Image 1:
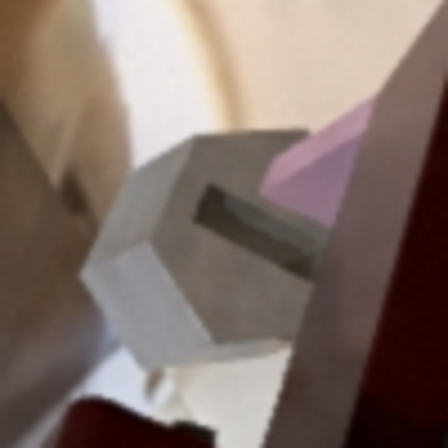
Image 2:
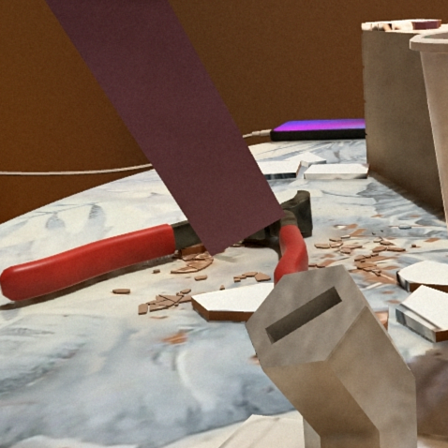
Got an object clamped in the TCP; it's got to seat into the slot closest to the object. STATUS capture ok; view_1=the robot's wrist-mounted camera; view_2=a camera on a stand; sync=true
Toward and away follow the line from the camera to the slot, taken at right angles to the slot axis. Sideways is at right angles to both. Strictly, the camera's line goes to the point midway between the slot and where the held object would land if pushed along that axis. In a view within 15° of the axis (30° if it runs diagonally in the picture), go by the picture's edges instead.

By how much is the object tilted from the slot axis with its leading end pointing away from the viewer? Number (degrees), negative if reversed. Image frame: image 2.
-2
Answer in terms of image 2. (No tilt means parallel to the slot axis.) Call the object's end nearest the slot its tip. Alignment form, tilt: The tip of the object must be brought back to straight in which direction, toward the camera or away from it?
The tip must be brought back 2° away from the camera.
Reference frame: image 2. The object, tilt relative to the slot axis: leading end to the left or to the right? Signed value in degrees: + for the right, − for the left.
-5
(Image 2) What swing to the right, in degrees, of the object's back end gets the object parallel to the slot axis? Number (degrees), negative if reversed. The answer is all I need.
-5
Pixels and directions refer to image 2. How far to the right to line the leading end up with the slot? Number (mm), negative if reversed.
-1.2
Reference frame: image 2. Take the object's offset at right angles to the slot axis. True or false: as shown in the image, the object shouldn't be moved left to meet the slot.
False
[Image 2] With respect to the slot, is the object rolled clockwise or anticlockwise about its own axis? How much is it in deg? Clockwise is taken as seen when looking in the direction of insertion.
1 deg anticlockwise
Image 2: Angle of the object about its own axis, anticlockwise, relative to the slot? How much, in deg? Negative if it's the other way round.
1
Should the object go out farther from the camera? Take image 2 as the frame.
No
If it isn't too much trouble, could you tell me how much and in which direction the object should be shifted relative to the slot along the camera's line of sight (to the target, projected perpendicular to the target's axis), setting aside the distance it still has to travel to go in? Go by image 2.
1.7 mm toward the camera
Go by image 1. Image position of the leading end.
[331, 207]
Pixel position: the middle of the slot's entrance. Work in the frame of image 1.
[262, 233]
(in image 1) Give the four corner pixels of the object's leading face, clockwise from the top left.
[273, 159], [403, 221], [390, 256], [258, 194]
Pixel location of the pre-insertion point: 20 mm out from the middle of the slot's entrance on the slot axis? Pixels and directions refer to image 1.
[313, 211]
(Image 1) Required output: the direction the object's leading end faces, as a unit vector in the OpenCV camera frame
[-0.38, 0.33, 0.87]
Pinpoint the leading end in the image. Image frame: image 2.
[246, 230]
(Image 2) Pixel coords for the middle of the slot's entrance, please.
[303, 315]
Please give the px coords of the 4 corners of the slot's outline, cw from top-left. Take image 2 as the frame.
[264, 328], [334, 285], [342, 301], [271, 344]
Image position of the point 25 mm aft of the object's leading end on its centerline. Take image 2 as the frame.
[196, 147]
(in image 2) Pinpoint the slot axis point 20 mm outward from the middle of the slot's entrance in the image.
[266, 266]
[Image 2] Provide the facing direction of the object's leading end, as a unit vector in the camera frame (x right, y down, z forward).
[0.38, 0.68, 0.62]
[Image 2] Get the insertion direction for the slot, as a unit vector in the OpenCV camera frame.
[0.43, 0.61, 0.66]
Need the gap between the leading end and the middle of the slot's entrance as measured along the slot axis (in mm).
30.8
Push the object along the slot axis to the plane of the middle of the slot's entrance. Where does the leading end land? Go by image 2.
[304, 308]
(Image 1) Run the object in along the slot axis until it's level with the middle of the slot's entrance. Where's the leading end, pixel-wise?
[251, 242]
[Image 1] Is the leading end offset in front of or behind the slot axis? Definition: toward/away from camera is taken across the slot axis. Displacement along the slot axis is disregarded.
in front
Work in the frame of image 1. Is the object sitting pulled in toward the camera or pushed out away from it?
Pulled in toward the camera, 2.0 mm.
